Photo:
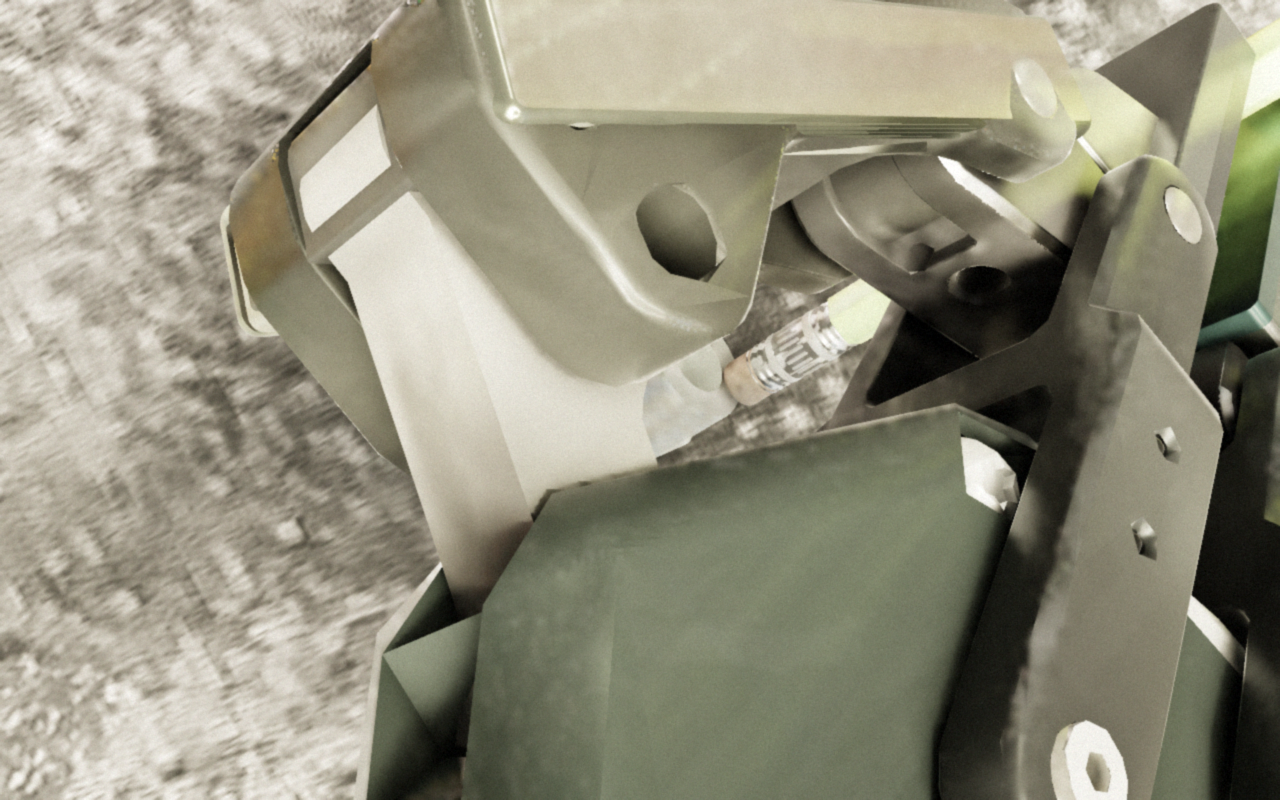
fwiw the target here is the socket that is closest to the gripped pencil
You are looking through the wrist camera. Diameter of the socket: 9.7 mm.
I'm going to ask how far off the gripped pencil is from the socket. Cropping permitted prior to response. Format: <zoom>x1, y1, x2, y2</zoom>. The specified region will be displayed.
<zoom>640, 230, 910, 500</zoom>
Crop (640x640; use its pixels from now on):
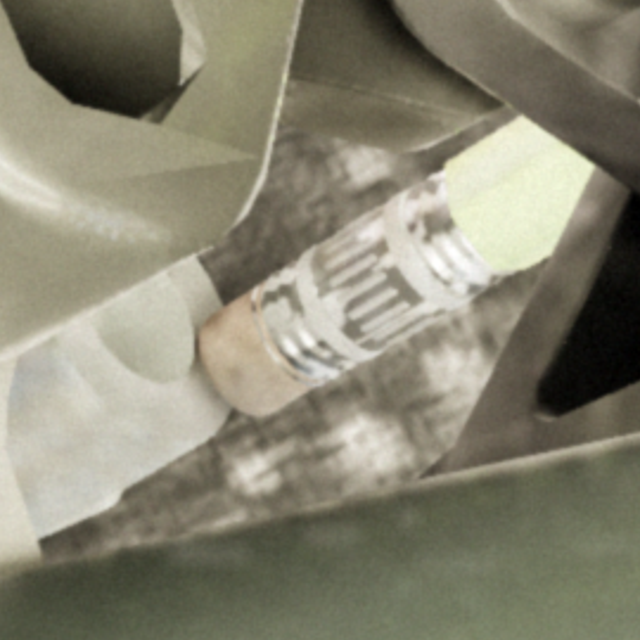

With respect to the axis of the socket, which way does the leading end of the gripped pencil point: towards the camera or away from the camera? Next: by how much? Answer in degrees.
towards, 1°

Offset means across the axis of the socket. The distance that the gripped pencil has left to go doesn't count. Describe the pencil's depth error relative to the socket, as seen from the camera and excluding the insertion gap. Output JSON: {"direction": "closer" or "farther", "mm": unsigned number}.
{"direction": "farther", "mm": 5}

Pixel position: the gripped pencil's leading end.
(233, 368)

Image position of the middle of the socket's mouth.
(136, 308)

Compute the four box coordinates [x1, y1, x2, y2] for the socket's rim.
[76, 234, 194, 383]

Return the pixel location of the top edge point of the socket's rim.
(92, 237)

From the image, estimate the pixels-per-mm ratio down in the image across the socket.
17.1

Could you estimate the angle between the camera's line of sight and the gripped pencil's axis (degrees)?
58°

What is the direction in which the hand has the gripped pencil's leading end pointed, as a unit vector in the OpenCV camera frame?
[-0.69, 0.43, 0.58]

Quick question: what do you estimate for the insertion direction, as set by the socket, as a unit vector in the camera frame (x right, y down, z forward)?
[-0.68, 0.43, 0.60]

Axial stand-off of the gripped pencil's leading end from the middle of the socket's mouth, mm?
0 mm

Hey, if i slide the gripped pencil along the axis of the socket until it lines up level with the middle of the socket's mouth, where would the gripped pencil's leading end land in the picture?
(228, 371)

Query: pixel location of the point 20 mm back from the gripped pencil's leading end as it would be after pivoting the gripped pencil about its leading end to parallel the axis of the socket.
(491, 212)
